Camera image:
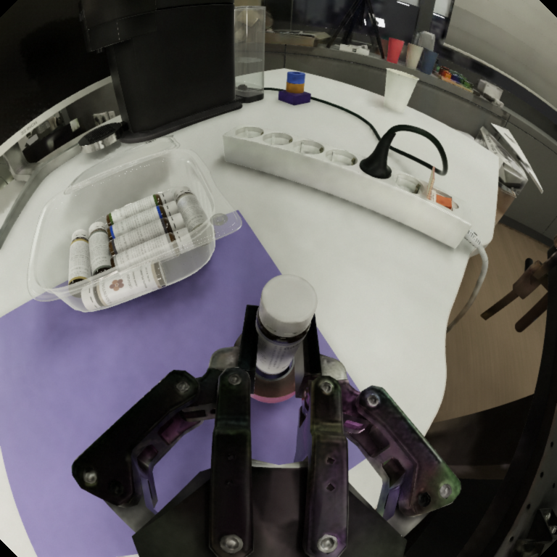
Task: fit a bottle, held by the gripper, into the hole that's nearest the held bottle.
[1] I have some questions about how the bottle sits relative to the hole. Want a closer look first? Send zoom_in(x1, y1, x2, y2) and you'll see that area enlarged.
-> zoom_in(220, 280, 350, 410)
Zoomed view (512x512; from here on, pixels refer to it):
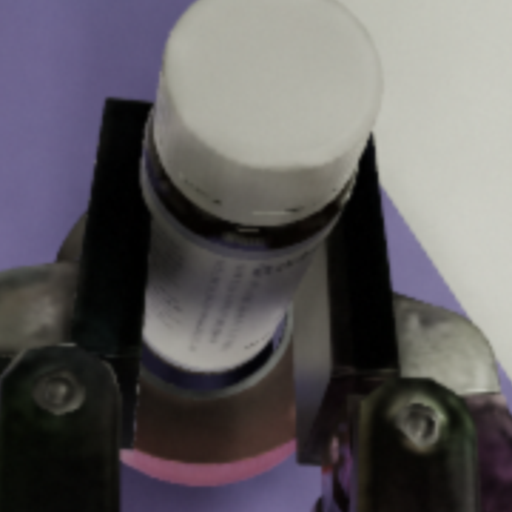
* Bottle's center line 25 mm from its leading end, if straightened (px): [208, 254]
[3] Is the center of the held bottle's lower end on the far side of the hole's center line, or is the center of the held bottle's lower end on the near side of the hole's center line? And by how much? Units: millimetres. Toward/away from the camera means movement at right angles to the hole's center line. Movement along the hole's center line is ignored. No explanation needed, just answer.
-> 0 mm
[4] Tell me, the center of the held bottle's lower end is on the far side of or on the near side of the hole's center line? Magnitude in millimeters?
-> 0 mm
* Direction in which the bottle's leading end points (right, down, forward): [-0.11, 0.56, 0.82]
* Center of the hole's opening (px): [205, 310]
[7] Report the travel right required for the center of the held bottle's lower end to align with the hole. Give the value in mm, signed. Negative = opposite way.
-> 0
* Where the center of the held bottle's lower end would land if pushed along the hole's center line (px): [203, 311]
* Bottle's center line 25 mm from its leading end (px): [219, 254]
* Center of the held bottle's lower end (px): [203, 306]
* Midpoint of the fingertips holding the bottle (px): [232, 167]
